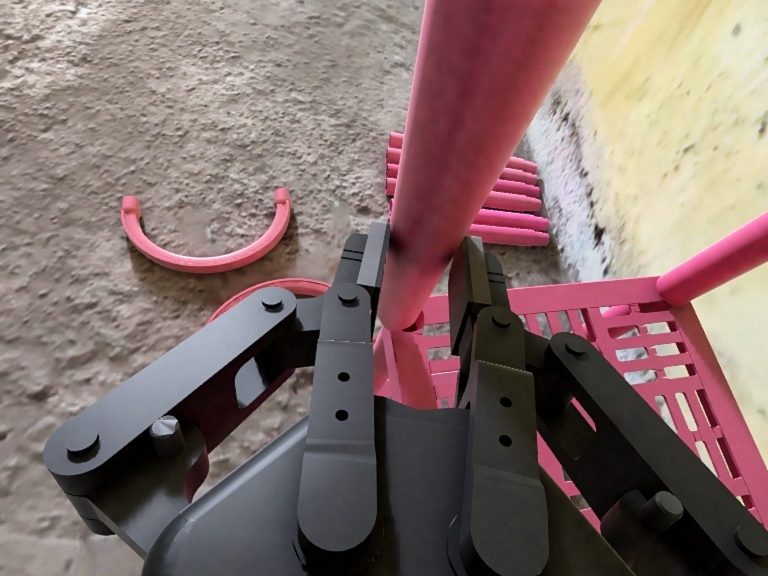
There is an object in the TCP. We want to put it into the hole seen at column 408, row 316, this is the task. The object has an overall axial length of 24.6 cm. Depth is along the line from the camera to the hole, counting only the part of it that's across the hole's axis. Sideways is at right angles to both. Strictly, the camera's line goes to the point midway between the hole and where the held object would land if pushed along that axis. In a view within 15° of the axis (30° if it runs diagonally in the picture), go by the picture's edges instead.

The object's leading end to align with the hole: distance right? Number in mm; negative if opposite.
7.3

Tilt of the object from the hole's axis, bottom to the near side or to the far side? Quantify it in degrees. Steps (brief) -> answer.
If it were straight, the object would be seen about 23° from end-on
It's seen about 13° from end-on
Its back end leans 23 - 13 = 10° to the near side, so its bottom points to the far side
So: far side, 10°

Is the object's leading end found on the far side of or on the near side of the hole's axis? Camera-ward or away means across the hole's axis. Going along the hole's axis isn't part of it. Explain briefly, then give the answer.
Bottom at (394, 317), hole at (408, 316)
Gap along the axis ≈ 4.3 mm
Pushed straight in, it lands at (393, 319)
Its miss has a component of 10.0 px to the near side
Scale that way ≈ 1.44 px/mm
Offset = 10.0 / 1.44 = 6.9 mm
So: near side

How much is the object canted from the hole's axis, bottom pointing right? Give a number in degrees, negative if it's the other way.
1
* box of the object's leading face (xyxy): [380, 303, 408, 331]
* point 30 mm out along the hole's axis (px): (418, 298)
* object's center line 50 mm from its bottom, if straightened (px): (411, 284)
